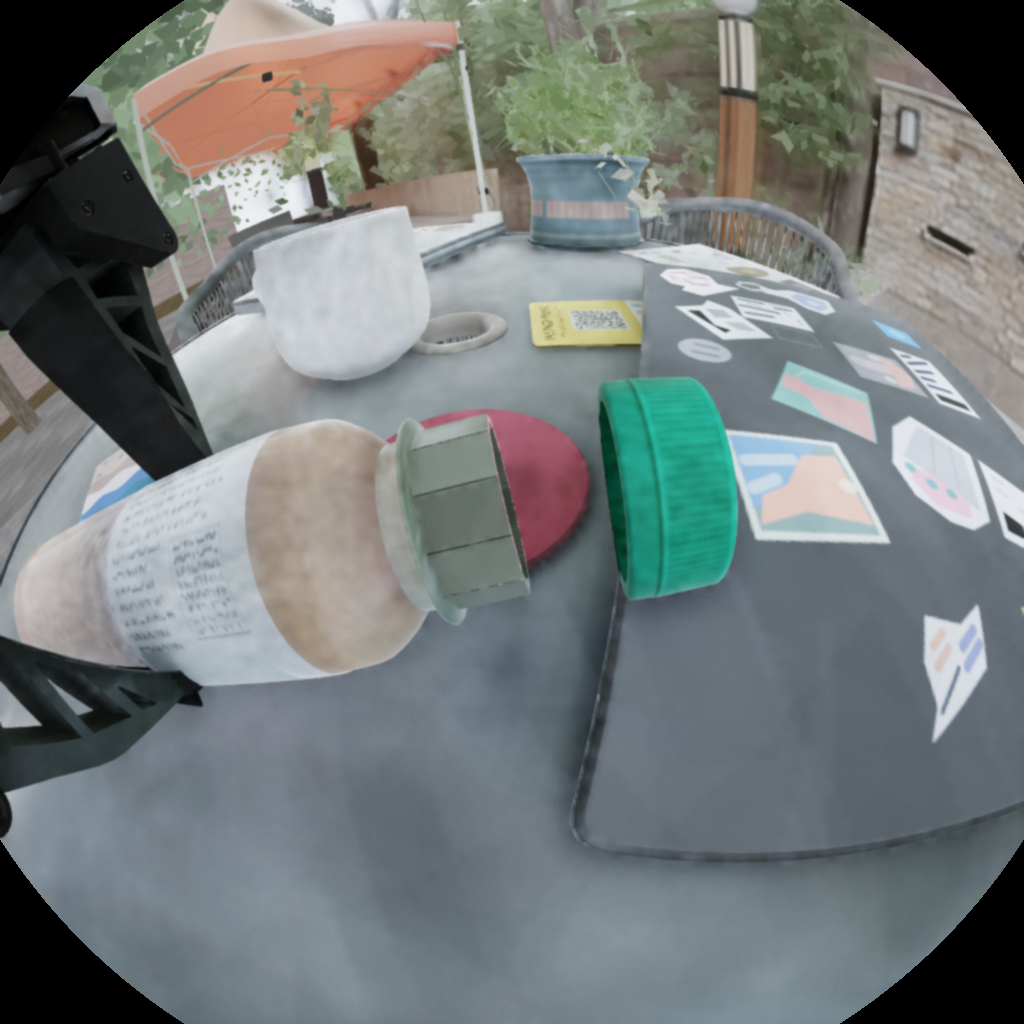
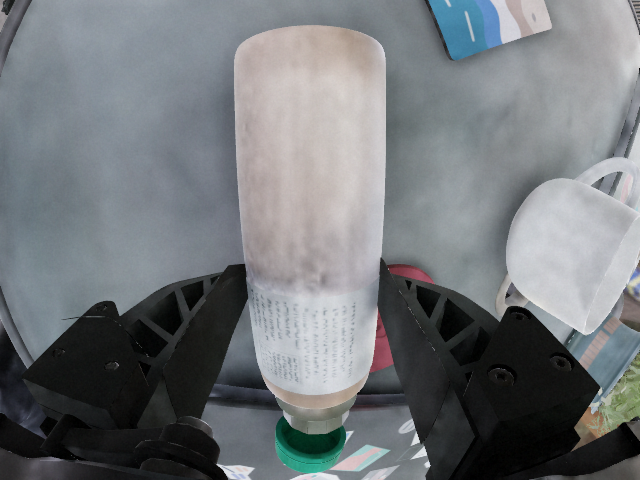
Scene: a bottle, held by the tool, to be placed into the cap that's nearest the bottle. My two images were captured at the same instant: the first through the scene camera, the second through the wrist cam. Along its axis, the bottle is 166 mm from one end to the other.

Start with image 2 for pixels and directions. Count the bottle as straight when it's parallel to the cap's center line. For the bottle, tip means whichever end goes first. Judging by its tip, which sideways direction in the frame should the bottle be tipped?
Left

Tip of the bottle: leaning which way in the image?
Right

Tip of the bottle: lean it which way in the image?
Left

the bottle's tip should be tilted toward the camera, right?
yes

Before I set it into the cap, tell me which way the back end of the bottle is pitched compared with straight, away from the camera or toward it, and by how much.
Toward the camera by 5°
